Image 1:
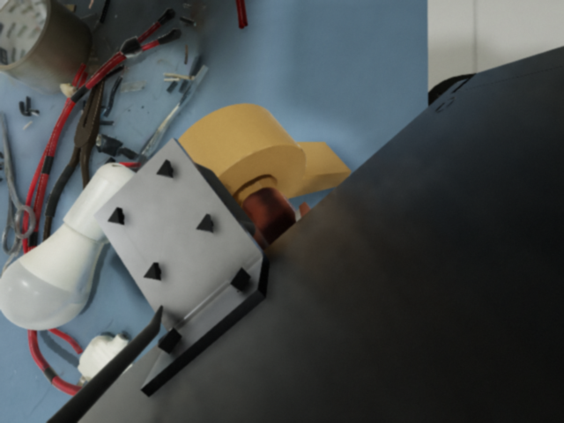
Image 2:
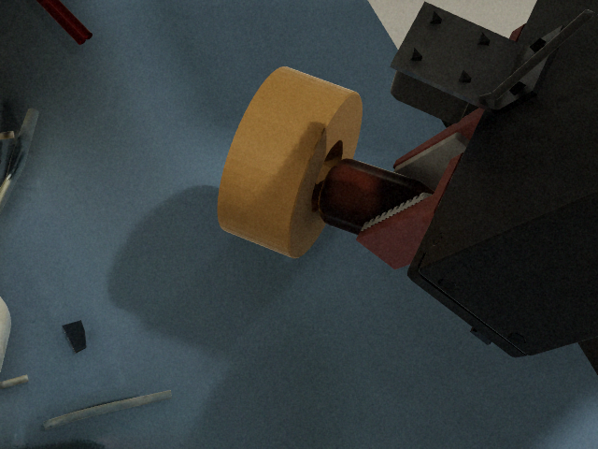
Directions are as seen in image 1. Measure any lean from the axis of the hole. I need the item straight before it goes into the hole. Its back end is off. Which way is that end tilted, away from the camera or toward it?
Toward the camera.

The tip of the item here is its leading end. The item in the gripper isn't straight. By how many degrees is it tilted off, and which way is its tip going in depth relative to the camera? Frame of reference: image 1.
4°, tip away from the camera

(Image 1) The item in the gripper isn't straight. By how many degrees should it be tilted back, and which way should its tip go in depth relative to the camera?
4°, tip toward the camera

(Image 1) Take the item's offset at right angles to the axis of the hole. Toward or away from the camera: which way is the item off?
Away from the camera

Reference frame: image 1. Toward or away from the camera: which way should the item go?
Toward the camera

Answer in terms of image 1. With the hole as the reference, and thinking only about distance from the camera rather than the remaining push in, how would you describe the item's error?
Further from the camera than the target
